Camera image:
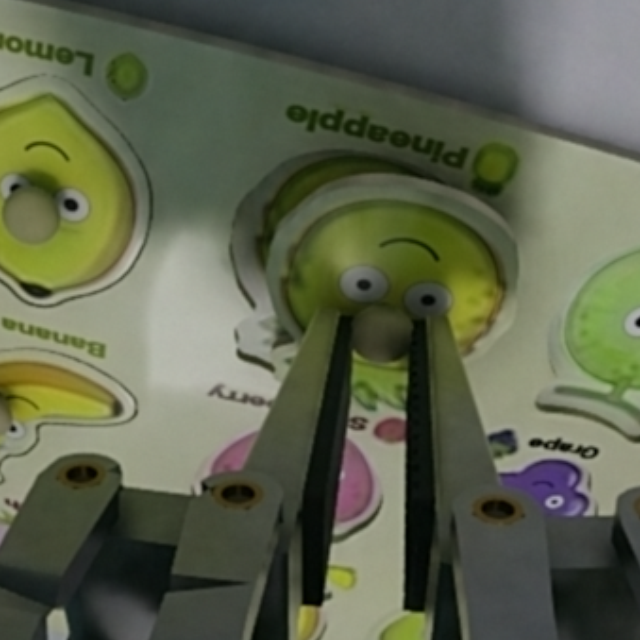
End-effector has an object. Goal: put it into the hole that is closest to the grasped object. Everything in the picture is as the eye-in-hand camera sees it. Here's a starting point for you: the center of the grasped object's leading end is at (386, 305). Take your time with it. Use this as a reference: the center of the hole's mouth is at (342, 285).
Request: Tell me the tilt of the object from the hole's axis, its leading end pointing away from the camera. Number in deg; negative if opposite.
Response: -5.5
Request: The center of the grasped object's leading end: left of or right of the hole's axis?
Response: Right
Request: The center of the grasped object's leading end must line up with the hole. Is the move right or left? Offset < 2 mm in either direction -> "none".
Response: Left
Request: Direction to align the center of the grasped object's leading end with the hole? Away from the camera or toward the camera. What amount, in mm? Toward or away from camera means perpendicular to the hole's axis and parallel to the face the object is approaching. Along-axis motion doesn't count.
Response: Away, 2.1 mm
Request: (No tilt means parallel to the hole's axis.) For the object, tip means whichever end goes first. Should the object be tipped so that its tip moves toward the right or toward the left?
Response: Its tip should move toward the left.
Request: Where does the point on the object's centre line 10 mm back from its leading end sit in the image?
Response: (383, 339)
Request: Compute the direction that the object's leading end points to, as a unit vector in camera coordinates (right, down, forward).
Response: [0.06, -0.55, 0.83]
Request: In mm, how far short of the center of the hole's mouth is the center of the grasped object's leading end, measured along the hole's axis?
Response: 9.8 mm
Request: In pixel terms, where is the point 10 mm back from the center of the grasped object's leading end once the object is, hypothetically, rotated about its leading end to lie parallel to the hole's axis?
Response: (387, 336)
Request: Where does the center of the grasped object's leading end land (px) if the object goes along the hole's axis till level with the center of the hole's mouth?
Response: (385, 277)
